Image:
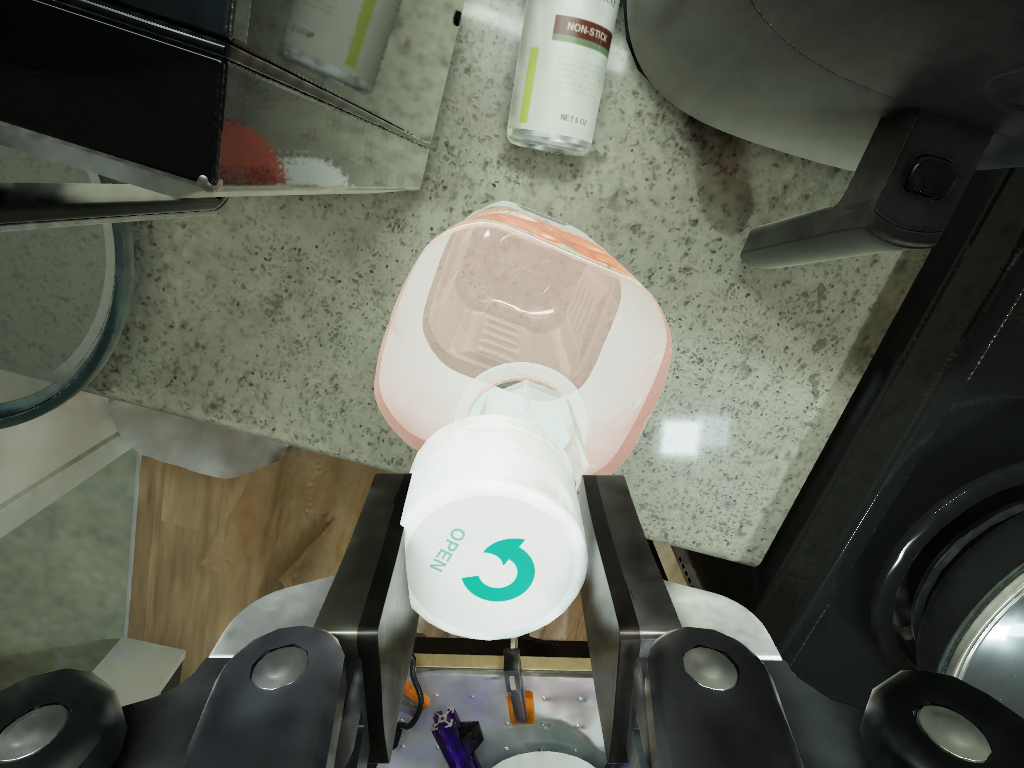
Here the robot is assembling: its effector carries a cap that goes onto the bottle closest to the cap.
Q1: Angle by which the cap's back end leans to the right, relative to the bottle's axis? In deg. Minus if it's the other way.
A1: 1

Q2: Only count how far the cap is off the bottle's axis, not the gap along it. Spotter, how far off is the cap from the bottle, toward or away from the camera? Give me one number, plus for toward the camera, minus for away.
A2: +0.8 mm

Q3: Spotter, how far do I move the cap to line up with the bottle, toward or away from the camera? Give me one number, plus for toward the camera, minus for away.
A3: -0.8 mm

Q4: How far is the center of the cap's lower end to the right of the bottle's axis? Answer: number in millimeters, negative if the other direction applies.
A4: -7.0

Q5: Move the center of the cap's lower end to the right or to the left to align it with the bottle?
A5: right

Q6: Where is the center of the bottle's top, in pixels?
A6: (528, 466)

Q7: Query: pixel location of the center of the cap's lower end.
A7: (492, 486)

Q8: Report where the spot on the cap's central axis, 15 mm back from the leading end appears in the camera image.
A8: (489, 535)

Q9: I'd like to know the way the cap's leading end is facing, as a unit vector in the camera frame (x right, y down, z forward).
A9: [-0.01, -0.35, 0.94]

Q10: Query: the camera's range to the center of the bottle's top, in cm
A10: 11.4 cm

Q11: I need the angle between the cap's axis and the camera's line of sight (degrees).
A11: 31

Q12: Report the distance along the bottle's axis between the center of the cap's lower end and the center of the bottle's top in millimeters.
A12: 10.0 mm

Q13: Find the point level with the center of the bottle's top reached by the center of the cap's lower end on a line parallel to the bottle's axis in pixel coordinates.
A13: (494, 461)

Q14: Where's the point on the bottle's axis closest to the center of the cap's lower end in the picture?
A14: (528, 491)
